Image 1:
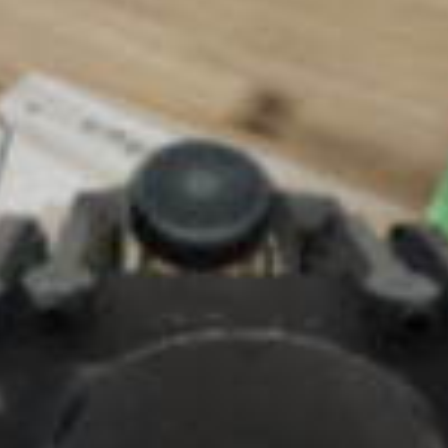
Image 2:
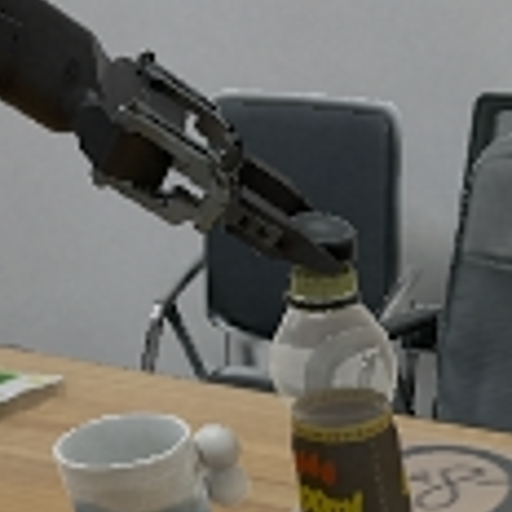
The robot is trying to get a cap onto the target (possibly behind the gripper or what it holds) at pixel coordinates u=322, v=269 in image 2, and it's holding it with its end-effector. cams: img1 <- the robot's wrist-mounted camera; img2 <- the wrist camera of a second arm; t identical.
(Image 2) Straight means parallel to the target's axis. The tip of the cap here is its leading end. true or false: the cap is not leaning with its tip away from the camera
false
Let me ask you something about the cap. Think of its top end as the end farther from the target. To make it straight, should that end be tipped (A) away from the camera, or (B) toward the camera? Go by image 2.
A
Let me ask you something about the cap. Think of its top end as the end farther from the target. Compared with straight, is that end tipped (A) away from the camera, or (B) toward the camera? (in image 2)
B
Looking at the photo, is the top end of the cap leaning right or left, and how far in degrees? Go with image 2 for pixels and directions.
Right, 6°
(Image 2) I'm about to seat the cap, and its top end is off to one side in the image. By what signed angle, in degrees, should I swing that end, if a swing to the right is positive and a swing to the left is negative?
-6°
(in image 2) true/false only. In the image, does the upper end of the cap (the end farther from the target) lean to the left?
false
